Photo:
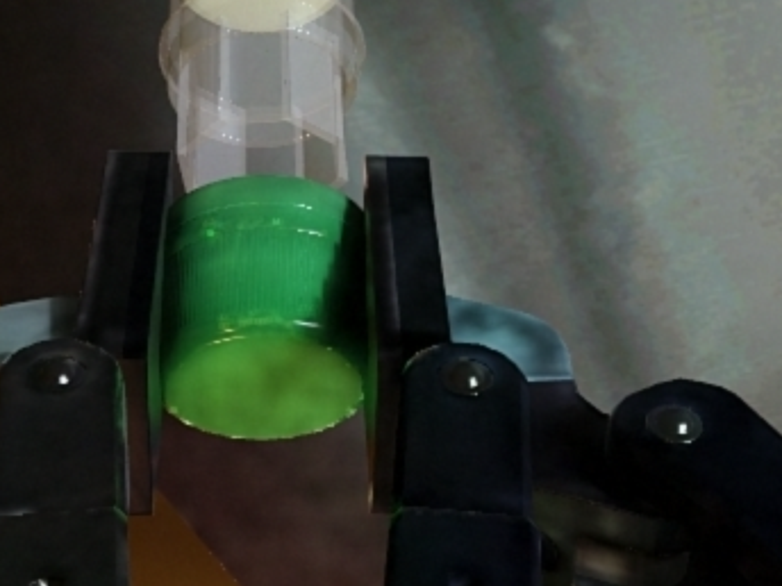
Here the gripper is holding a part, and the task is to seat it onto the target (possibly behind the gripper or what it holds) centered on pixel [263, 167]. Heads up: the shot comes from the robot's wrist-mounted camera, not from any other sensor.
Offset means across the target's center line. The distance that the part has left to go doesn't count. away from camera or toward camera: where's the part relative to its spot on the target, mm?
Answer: away from camera, 2.0 mm
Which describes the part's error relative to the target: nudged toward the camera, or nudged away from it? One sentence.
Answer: It's nudged away from the camera.
